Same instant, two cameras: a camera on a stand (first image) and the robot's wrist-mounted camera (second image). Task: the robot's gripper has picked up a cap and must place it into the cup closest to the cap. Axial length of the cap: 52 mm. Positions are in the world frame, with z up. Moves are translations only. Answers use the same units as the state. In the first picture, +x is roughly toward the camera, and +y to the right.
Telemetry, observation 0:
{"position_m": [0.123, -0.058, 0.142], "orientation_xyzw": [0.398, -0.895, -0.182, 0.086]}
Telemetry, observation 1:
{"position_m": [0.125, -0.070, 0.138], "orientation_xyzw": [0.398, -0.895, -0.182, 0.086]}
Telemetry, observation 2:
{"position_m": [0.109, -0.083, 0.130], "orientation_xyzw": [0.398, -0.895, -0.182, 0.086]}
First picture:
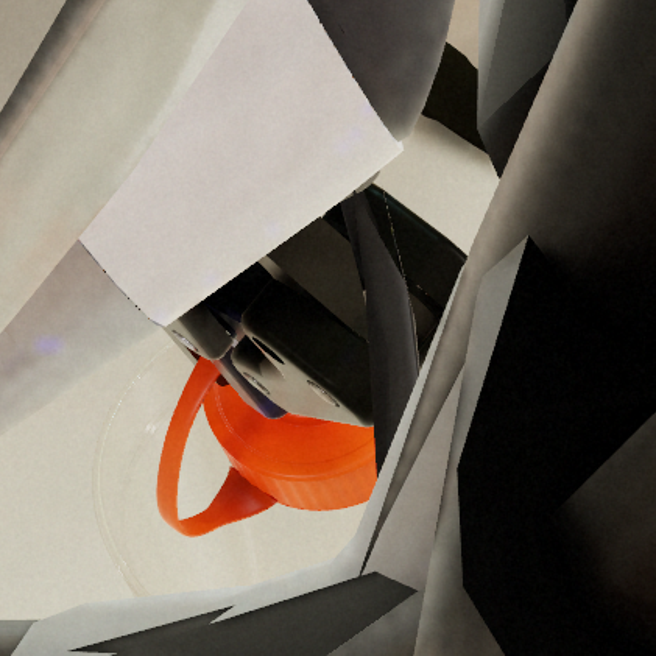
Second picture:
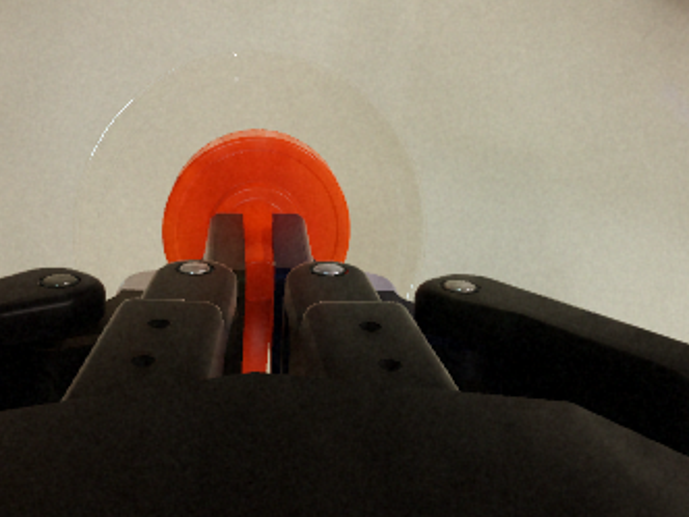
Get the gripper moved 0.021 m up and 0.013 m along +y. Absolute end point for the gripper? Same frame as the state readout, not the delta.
[0.109, -0.070, 0.151]

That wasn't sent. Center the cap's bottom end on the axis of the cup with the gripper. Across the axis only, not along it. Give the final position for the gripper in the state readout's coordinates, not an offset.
[0.104, -0.080, 0.130]

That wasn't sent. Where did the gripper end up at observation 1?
[0.125, -0.070, 0.138]
